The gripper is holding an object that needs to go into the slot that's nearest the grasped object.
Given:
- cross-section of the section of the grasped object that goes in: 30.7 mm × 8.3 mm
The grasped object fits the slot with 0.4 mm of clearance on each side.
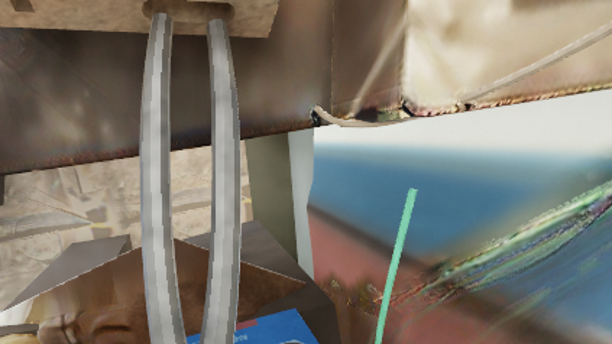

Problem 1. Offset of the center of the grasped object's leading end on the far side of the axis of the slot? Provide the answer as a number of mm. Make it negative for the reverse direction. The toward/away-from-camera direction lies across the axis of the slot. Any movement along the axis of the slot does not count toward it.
0.1
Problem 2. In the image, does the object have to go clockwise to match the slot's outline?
No.
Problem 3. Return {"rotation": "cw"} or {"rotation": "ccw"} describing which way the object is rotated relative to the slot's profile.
{"rotation": "cw"}
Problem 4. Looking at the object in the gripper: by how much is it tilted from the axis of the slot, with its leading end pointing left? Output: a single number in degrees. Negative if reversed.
0.5
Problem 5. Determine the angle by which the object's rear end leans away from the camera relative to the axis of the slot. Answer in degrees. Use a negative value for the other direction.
-3.2
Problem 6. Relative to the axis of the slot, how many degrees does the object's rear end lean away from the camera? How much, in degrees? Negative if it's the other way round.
-3.2
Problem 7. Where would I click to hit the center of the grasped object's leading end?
[189, 23]
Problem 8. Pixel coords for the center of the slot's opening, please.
[188, 11]
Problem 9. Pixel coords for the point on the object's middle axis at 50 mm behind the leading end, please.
[190, 162]
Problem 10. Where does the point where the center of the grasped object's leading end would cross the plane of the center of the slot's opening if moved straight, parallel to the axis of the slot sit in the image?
[189, 12]
